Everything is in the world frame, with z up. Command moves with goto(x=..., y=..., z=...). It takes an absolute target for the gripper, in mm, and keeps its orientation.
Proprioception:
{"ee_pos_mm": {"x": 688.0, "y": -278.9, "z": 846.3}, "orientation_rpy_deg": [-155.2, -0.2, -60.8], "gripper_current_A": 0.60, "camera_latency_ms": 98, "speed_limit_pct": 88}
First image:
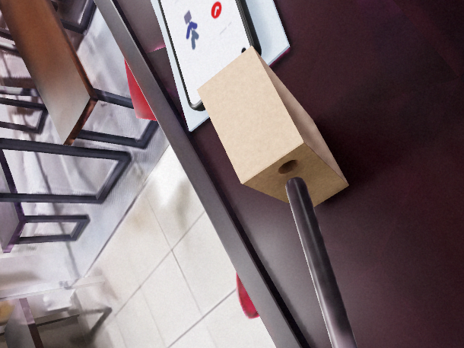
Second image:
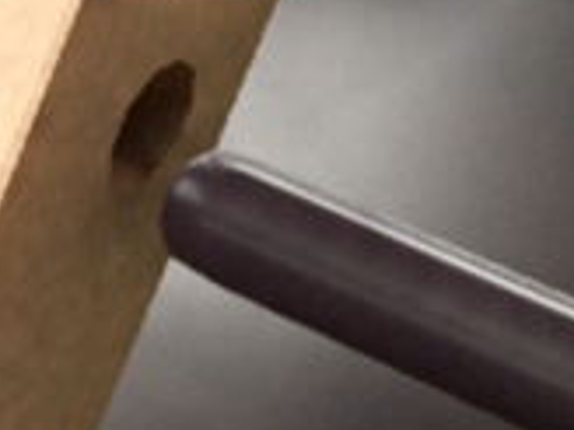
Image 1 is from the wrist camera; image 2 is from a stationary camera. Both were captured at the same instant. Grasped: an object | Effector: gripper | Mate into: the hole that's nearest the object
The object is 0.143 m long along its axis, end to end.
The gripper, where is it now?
{"x": 688.0, "y": -278.9, "z": 846.3}
